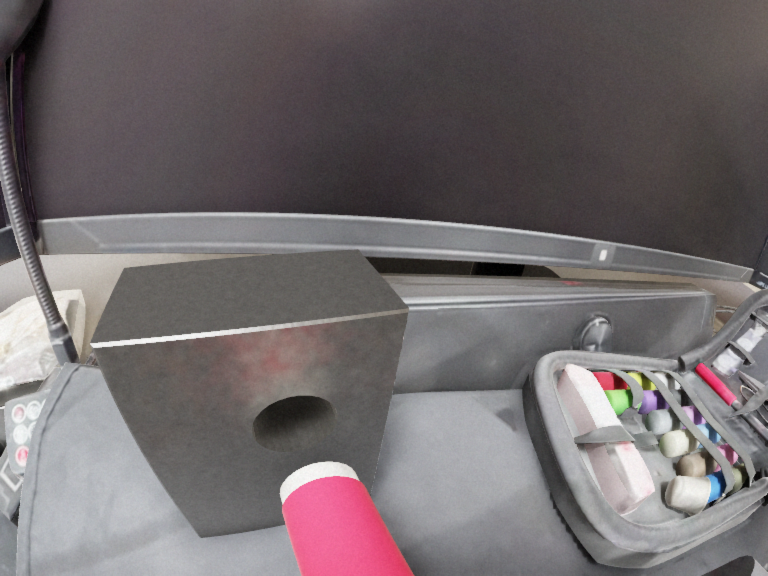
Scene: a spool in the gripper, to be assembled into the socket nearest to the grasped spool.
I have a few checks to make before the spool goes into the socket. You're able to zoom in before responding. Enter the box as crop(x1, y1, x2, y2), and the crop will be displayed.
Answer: crop(130, 256, 450, 576)
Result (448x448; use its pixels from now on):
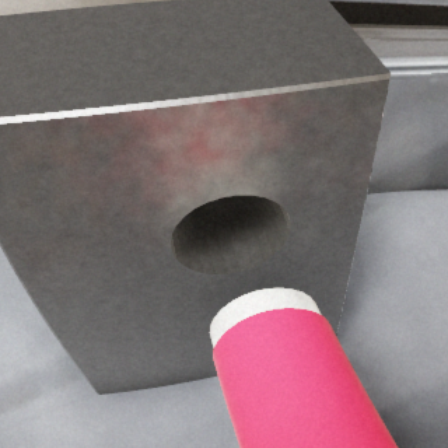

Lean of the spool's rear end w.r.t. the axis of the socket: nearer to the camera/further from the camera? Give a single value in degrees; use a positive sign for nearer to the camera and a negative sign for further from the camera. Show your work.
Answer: Leading end at [264, 322]
20 mm back along its center line: [309, 432]
If it were straight, that would be at [311, 440]
The difference has a component of 5.5 px nearer to the camera
At about 1.68 px/mm, that's 5.5 / 1.68 = 3.3 mm
Its rear end leans asin(3.3 / 20) = 9° that way, so its leading end points further from the camera
So: 9

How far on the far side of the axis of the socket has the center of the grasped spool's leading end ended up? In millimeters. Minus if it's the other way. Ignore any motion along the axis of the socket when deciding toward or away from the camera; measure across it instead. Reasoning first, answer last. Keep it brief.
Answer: Leading end at [264, 322], socket at [232, 238]
Gap along the axis ≈ 16.0 mm
Pushed straight in, it lands at [237, 244]
Its miss has a component of 7.9 px further from the camera
Scale that way ≈ 3.53 px/mm
Offset = 7.9 / 3.53 = 2.2 mm
So: 2.2

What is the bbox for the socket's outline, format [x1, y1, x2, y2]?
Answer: [170, 195, 290, 274]

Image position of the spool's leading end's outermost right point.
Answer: [316, 305]

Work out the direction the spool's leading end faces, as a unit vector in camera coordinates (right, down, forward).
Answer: [-0.40, -0.33, 0.85]
